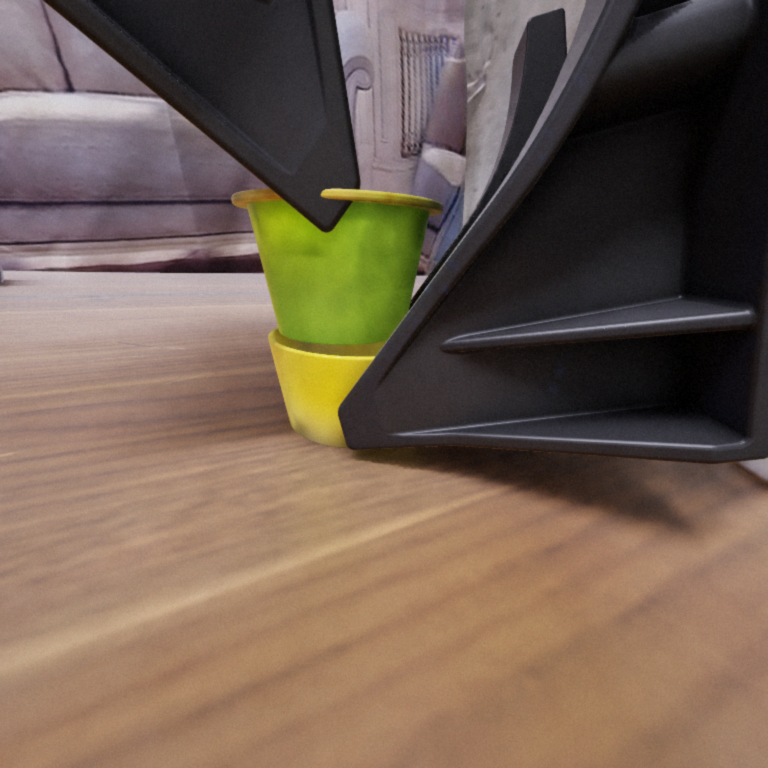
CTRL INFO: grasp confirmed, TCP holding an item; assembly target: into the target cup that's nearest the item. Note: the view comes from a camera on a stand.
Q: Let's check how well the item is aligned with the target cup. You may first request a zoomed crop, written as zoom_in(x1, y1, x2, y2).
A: zoom_in(250, 170, 570, 490)
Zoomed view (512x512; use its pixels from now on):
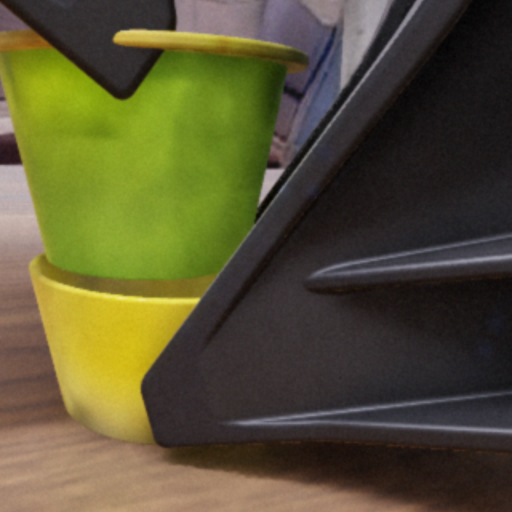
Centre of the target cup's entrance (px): (169, 262)
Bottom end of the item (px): (148, 254)
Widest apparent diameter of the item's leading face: 201 px
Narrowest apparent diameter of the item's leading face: 46 px
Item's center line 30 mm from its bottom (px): (146, 87)
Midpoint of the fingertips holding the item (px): (159, 79)
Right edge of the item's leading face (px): (246, 255)
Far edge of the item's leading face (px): (150, 235)
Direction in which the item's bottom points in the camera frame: [-0.03, 0.93, 0.37]
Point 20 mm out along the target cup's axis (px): (171, 153)
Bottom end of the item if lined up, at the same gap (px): (169, 258)
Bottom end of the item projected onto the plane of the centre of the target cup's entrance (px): (148, 258)
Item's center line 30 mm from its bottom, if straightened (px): (149, 87)
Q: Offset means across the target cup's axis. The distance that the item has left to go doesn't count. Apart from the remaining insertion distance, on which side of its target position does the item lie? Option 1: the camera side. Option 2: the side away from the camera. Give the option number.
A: 2
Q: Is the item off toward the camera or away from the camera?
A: away from the camera
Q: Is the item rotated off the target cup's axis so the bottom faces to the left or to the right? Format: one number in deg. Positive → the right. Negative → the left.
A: +1
